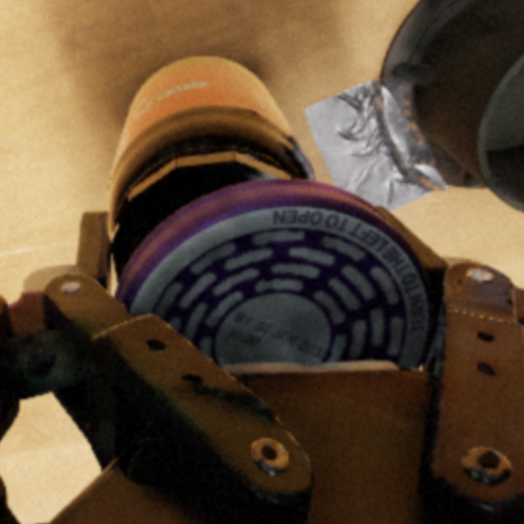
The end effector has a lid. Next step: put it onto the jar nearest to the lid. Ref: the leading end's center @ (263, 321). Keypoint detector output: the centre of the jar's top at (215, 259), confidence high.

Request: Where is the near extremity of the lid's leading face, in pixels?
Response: (243, 181)
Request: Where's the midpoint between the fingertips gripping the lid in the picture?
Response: (222, 227)
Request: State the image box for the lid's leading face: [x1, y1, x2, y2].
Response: [111, 177, 418, 437]
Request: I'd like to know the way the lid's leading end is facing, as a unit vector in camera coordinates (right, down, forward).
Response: [-0.01, -0.41, 0.91]
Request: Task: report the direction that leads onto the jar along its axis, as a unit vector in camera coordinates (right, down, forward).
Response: [0.10, -0.45, 0.89]
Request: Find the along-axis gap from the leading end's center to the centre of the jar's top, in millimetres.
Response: 38.8 mm
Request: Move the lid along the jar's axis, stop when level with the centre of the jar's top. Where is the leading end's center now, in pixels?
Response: (245, 238)
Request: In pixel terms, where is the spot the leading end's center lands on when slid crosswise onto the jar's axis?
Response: (225, 344)
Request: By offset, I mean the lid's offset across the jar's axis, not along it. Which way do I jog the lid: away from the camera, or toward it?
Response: away
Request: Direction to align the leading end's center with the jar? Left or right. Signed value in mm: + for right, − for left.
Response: -9.1
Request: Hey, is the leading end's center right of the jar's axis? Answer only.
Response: Yes
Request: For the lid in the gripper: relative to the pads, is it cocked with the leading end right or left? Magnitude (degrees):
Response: 0 deg
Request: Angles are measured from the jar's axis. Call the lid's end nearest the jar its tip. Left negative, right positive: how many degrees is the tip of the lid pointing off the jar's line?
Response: -7°
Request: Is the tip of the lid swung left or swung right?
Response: It's swung left.
